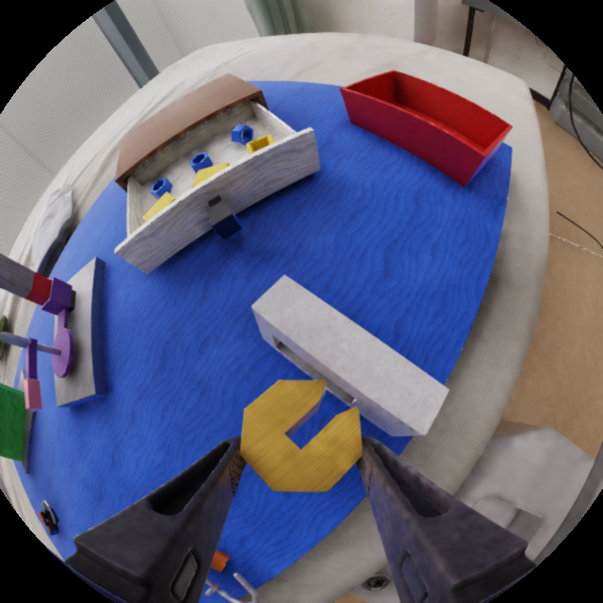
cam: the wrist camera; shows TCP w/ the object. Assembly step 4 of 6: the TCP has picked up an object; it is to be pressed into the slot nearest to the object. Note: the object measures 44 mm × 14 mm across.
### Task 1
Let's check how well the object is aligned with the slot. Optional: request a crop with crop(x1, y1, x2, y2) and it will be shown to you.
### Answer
crop(240, 260, 510, 530)
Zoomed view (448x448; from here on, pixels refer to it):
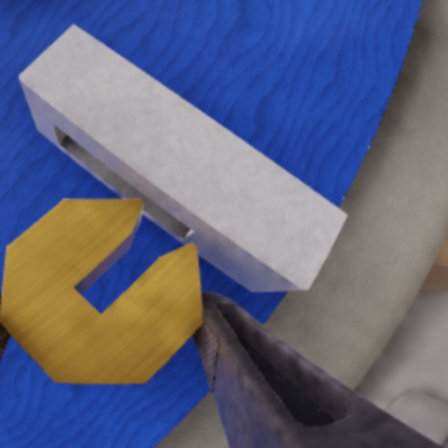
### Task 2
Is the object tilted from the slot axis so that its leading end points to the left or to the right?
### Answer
Right
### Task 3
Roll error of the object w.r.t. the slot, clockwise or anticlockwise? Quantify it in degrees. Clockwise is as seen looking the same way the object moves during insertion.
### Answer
Anticlockwise, 8°
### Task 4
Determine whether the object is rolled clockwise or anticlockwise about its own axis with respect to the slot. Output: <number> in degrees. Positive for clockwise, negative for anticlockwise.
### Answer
-8
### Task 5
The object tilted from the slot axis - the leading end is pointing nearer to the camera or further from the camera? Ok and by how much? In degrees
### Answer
Further, 6°
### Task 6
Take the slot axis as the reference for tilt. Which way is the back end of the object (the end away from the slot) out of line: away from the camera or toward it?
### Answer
Toward it
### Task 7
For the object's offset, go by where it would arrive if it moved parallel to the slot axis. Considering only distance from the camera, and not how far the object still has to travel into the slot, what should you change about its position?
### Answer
Move it farther from the camera
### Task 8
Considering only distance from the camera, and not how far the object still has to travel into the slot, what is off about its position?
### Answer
It is too close to the camera
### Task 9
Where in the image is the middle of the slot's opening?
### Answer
(119, 184)
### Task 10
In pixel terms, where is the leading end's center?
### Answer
(164, 231)
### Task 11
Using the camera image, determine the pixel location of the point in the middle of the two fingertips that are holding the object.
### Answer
(101, 316)
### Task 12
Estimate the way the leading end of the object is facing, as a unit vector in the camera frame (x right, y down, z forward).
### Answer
[0.71, -0.54, 0.46]
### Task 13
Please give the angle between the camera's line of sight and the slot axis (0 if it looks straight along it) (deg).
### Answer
77°
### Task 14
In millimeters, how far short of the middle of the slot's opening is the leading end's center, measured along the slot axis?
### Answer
3 mm
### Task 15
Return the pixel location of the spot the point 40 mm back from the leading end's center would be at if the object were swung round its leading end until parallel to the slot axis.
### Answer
(59, 352)
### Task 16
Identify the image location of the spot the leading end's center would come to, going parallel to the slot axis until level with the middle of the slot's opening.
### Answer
(172, 221)
